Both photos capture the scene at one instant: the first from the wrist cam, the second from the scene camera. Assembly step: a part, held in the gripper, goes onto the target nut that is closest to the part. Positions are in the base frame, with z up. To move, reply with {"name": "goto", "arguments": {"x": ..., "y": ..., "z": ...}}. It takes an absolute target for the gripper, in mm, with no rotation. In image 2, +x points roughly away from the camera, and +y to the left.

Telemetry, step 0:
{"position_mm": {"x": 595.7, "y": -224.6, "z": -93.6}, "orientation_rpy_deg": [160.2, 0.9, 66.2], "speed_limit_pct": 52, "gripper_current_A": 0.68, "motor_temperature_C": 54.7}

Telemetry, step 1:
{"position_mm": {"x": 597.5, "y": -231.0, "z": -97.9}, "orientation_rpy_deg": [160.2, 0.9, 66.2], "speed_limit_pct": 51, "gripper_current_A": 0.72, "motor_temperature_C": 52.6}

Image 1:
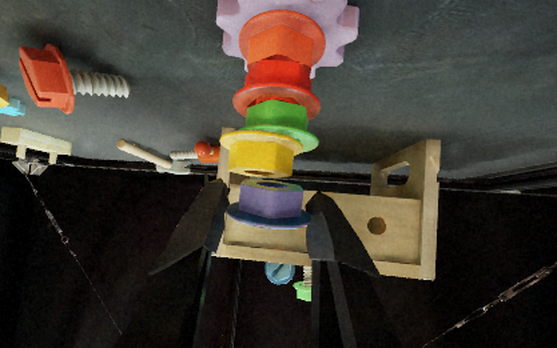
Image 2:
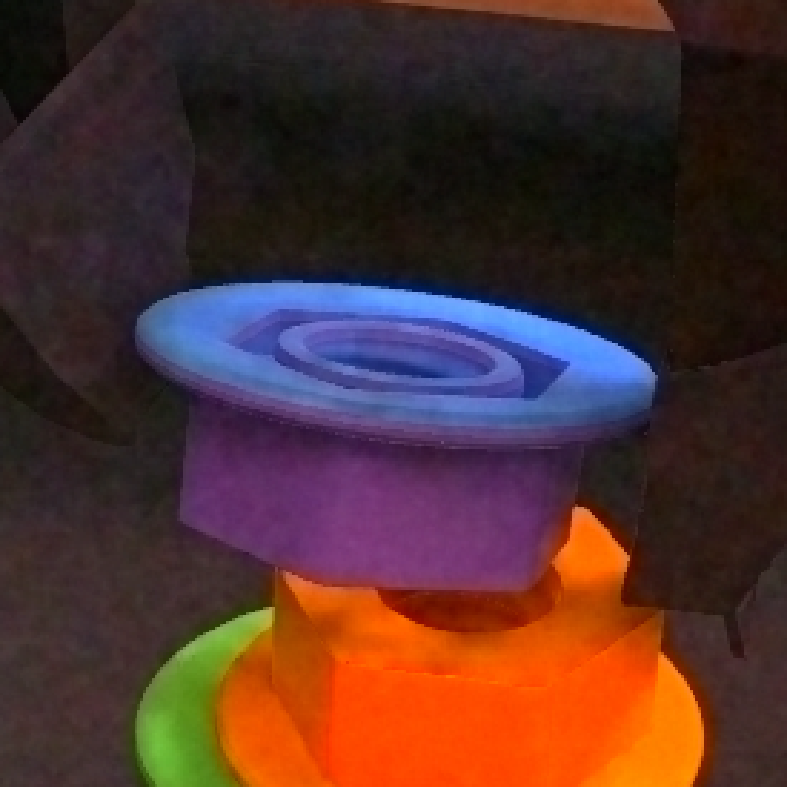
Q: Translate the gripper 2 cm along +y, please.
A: {"name": "goto", "arguments": {"x": 597.5, "y": -211.0, "z": -97.9}}
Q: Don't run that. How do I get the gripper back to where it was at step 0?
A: {"name": "goto", "arguments": {"x": 595.7, "y": -224.6, "z": -93.6}}
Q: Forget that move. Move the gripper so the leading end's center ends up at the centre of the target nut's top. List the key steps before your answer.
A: Now at {"x": 597.5, "y": -231.0, "z": -97.9}
Move by {"x": 1.0, "y": -6.4, "z": -4.4}
x: 597.5 + 1.0 = 598.5
y: -231.0 - 6.4 = -237.4
z: -97.9 - 4.4 = -102.3
So: {"name": "goto", "arguments": {"x": 598.5, "y": -237.4, "z": -102.3}}
